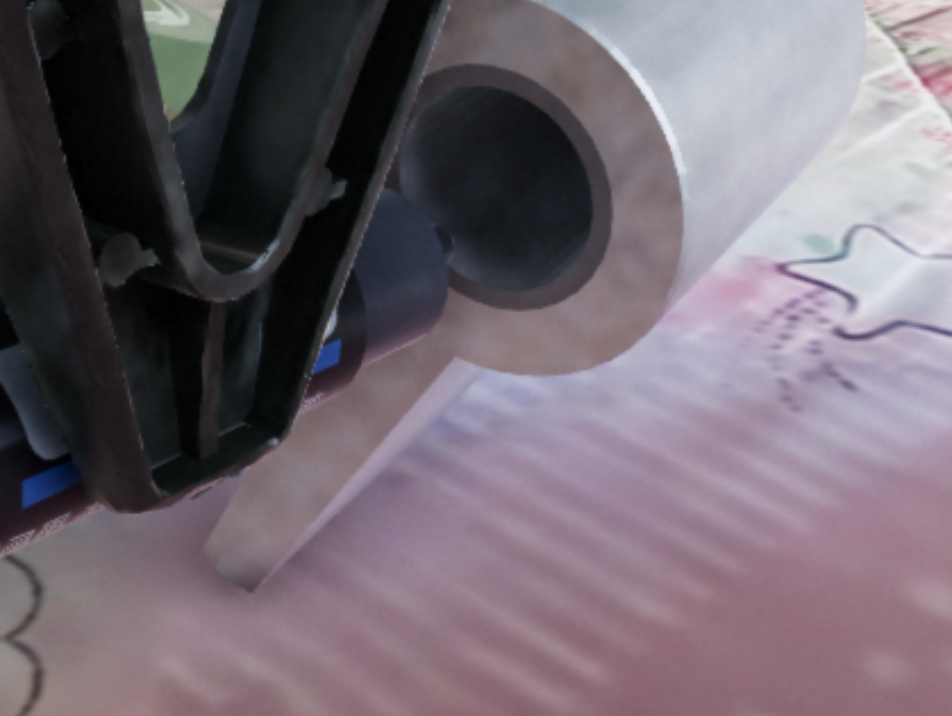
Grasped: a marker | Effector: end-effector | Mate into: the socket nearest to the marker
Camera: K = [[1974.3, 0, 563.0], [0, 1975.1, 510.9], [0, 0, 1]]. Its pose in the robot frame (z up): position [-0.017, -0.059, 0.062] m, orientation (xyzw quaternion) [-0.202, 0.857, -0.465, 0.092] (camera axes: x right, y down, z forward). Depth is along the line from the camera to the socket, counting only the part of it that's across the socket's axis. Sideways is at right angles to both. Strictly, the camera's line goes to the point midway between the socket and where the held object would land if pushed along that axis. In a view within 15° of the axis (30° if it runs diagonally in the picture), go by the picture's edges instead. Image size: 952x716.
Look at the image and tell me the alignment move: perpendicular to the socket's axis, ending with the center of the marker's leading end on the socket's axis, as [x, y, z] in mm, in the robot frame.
[-2.7, 0.0, 3.5]
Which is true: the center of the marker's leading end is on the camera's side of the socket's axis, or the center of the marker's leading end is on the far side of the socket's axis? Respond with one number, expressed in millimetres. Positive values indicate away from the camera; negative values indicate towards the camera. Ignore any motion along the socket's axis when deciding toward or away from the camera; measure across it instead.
4.4
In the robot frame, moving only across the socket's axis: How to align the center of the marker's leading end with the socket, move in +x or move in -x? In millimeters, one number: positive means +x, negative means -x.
-2.7
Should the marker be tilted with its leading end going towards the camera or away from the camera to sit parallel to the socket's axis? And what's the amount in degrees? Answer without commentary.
Away, 1 degree
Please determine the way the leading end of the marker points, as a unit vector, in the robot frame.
[-0.14, -0.98, -0.11]
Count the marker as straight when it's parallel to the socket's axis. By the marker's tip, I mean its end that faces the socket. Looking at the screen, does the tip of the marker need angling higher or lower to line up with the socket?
Higher
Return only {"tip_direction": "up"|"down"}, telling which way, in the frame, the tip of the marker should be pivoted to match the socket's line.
{"tip_direction": "up"}
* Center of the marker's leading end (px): (445, 239)
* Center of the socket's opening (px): (494, 191)
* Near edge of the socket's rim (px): (565, 133)
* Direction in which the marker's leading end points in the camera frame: [0.54, -0.35, 0.76]
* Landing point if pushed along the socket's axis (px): (461, 226)
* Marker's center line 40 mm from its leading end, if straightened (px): (121, 498)
